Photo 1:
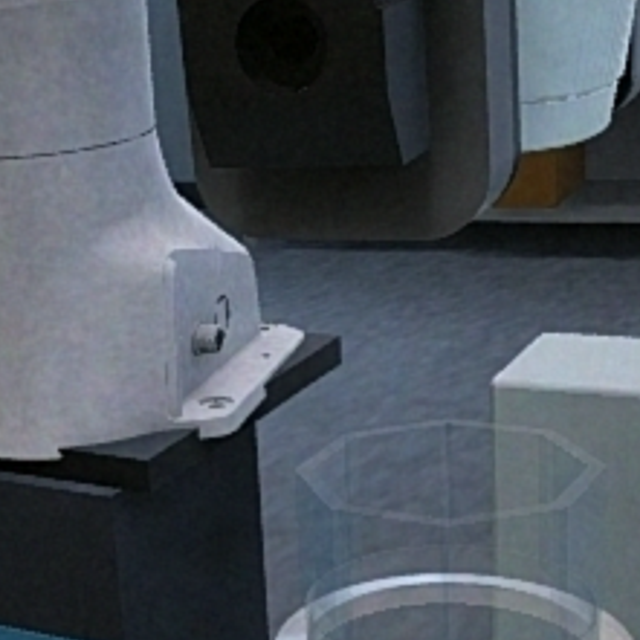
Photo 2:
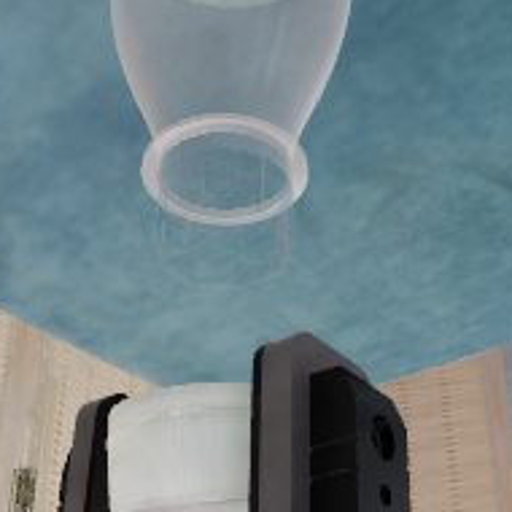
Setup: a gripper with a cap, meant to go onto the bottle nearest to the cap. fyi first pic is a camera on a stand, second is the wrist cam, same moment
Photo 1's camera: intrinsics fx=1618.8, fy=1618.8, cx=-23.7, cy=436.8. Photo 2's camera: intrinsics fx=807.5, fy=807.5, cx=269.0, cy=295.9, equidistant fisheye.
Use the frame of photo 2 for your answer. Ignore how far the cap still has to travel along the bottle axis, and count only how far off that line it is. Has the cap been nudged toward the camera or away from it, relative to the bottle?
Toward it

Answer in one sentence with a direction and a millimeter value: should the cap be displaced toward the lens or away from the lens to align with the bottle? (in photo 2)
It should be displaced 2 mm away from the lens.

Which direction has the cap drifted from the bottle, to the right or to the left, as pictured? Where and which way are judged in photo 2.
It has drifted to the left.

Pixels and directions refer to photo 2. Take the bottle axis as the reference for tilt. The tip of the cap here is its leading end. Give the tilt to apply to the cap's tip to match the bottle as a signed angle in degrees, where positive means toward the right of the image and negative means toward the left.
+5°

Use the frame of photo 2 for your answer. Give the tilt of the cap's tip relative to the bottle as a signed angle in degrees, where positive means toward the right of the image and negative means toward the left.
-5°

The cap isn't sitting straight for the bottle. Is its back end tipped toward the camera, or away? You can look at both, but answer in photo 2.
Away

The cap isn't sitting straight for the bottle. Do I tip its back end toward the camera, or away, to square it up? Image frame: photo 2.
Toward

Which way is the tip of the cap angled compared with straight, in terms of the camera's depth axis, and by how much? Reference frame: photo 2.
Toward the camera, 7°
